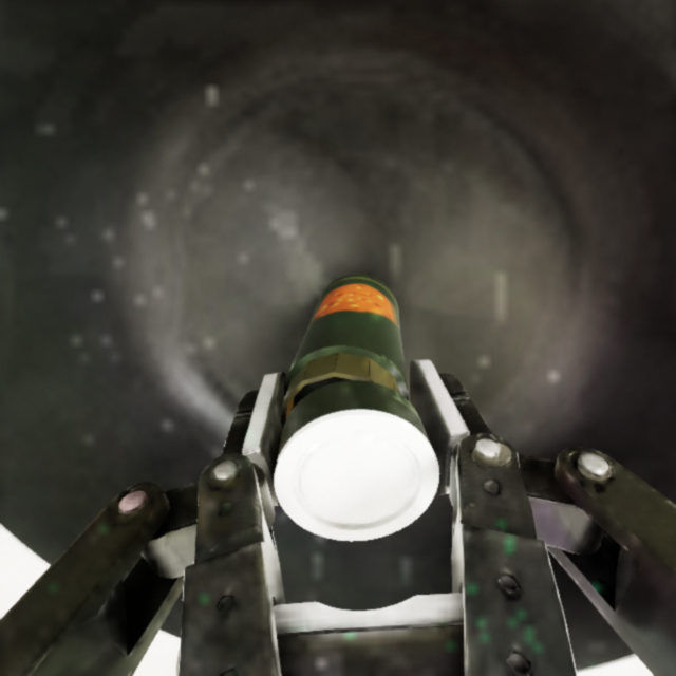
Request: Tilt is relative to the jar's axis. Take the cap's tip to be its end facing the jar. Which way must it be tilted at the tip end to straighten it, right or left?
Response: right

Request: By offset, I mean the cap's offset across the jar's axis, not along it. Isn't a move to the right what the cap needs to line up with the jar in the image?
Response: No

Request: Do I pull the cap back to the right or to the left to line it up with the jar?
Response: left

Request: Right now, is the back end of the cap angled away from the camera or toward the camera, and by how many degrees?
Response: Toward the camera, 6 degrees

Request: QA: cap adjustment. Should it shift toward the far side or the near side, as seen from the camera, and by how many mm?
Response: Near side, 2 mm

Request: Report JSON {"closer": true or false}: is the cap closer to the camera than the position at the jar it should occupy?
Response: {"closer": false}
